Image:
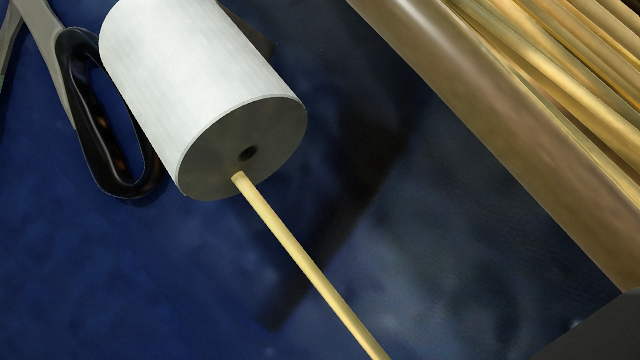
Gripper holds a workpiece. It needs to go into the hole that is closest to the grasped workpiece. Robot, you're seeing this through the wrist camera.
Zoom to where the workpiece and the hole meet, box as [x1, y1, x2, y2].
[170, 120, 300, 250]
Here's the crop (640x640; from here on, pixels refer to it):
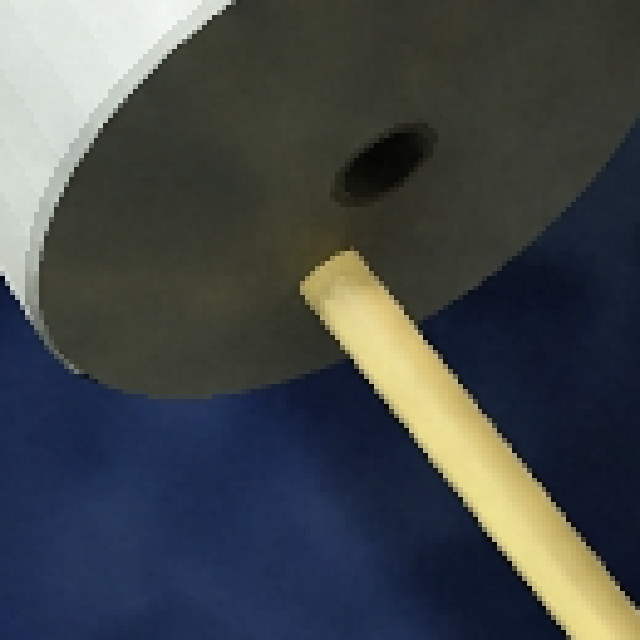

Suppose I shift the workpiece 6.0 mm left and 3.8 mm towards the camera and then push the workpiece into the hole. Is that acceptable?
No. That move goes the wrong way. Tilt the workpiece's tail end 3.7 degrees left and 15.2 degrees towards the camera, pivoting on its leading end. Move the workpiece 6.0 mm right and 3.8 mm towards the camera. Then guide it straight in.
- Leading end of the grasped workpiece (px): [326, 270]
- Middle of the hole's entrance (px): [384, 164]
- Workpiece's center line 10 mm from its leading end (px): [437, 406]
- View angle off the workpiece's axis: 76.8 degrees
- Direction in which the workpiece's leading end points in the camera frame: [-0.64, -0.77, 0.07]
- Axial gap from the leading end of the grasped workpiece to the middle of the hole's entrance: 1.4 mm
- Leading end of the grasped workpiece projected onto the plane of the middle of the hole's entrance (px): [314, 252]
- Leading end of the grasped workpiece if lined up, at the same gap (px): [397, 182]
